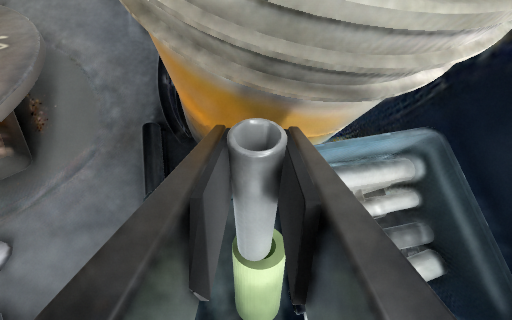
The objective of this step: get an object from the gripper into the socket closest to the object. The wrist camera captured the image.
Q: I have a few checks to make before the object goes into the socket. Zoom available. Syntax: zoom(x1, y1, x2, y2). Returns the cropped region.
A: zoom(170, 100, 340, 270)
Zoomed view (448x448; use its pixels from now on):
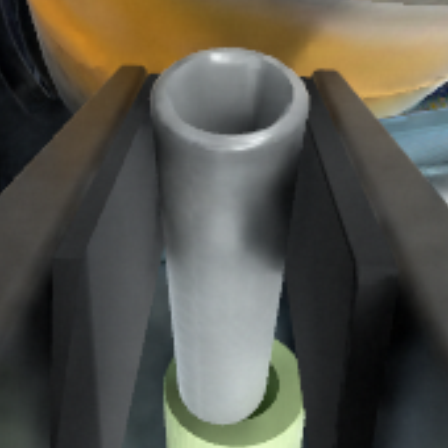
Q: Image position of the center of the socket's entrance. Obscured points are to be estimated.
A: (235, 381)
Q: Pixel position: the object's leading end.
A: (222, 381)
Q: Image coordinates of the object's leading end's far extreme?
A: (223, 340)
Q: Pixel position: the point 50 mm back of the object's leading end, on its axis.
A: (225, 244)
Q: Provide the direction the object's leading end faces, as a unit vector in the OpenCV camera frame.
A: [-0.02, 0.69, 0.72]
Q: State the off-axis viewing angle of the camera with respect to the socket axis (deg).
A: 38.3°
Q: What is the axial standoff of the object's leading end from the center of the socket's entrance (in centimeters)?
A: 0.52 cm
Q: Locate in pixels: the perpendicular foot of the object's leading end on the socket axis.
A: (235, 366)
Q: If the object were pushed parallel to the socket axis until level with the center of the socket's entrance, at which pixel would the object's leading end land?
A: (221, 396)
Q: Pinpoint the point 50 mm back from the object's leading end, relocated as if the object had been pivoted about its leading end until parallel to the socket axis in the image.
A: (224, 189)
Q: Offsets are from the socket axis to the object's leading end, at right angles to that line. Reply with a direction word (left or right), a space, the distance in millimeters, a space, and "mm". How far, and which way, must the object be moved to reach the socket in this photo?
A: right 2.9 mm
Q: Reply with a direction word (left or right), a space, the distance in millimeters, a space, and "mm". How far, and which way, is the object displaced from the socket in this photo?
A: left 2.9 mm
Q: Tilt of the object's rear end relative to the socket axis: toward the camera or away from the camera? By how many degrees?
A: Toward, 14.9°
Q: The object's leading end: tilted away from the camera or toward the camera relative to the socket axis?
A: Away
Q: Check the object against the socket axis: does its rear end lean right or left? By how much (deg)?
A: Right, 0.6°
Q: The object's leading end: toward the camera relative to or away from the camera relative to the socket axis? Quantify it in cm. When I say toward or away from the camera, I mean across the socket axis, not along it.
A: Toward, 0.40 cm
